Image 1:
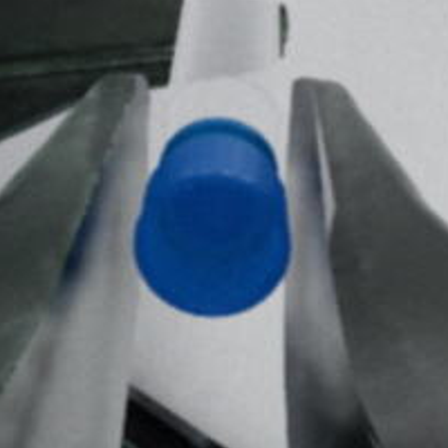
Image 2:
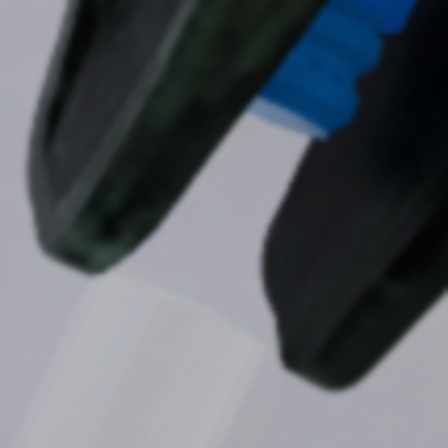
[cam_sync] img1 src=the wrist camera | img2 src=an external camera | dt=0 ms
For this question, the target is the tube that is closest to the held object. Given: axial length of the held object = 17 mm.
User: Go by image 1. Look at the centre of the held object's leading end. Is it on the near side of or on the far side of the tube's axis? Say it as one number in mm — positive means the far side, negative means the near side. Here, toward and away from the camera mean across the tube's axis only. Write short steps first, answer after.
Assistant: Image 1: leading end at (218, 167), tube at (220, 129)
Image 2: leading end at (262, 109), tube at (185, 300)
Let g be the gap along the axis, d the offset away from image 1's camera, and s the offset to the right in image 1
s ≈ 0.1 mm
In image 1 it looks 3.5 mm out along the axis: 0.43 g + 0.9 d = 3.5
In image 2 it looks 13.3 mm out along the axis: 1.0 g + 0.02 d - 0.01 s = 13.3
Solving: g = 13.4 mm, d = -2.5 mm
Final answer: -2.5

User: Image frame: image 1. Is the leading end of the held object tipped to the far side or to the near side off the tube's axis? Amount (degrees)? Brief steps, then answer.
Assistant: Leading end at (218, 167)
10 mm back along its center line: (214, 212)
If it were straight, that would be at (214, 220)
The difference has a component of 7.7 px to the near side
At about 10.3 px/mm, that's 7.7 / 10.3 = 0.7 mm
Its back end leans asin(0.7 / 10) = 4° that way, so its leading end points to the far side
Final answer: 4° to the far side
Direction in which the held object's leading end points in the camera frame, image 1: [0.03, -0.27, 0.96]
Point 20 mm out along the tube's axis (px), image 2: (318, 19)
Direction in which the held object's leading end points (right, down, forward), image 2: [-0.38, 0.91, -0.18]
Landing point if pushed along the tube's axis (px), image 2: (173, 295)
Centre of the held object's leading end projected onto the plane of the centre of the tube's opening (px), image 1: (223, 106)
